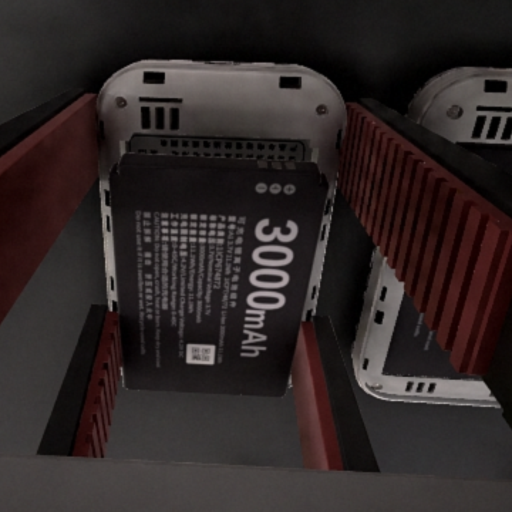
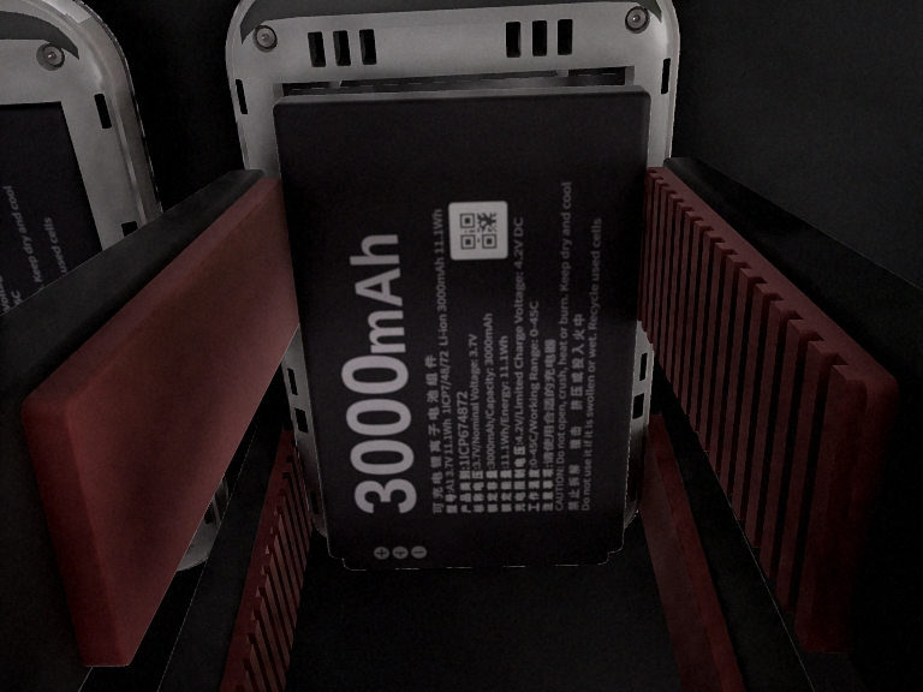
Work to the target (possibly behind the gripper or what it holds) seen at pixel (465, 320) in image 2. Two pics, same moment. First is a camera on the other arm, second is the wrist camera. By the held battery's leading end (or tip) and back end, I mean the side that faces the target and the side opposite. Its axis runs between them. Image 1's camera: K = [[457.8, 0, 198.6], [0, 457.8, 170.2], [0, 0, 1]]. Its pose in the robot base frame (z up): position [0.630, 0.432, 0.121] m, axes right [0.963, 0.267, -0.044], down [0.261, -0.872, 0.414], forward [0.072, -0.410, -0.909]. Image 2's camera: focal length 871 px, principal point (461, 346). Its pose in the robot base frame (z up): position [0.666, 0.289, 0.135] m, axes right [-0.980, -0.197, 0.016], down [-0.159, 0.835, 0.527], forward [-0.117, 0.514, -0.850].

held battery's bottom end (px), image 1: (211, 281)
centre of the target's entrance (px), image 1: (213, 265)
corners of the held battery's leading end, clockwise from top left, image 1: (111, 150), (327, 160), (283, 378), (126, 370)
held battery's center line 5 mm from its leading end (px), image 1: (210, 295)
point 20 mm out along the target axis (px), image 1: (211, 314)
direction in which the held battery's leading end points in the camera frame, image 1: [0.03, -0.50, 0.87]
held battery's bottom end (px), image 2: (469, 345)
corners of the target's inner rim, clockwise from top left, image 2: (269, 81), (636, 62), (611, 499), (338, 511)
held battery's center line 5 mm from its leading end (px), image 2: (469, 360)
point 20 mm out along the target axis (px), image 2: (468, 392)
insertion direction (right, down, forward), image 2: [-0.02, -0.53, 0.85]
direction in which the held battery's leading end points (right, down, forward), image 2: [0.00, -0.45, 0.89]
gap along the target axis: 7.5 mm
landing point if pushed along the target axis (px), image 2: (468, 320)
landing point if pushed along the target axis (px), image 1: (211, 265)
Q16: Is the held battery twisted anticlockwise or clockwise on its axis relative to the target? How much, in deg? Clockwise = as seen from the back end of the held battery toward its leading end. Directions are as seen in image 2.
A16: clockwise, 1°
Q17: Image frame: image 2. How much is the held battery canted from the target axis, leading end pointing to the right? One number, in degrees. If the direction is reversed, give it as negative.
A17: +1
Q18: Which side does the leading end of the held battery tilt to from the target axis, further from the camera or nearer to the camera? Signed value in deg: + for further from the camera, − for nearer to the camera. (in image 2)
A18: +5
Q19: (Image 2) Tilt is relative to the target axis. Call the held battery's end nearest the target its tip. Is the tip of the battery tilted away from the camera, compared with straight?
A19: Yes
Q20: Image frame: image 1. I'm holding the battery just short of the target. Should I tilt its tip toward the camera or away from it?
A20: Away from the camera.
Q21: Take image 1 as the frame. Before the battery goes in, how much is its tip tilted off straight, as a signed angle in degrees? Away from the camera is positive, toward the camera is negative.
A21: -5°
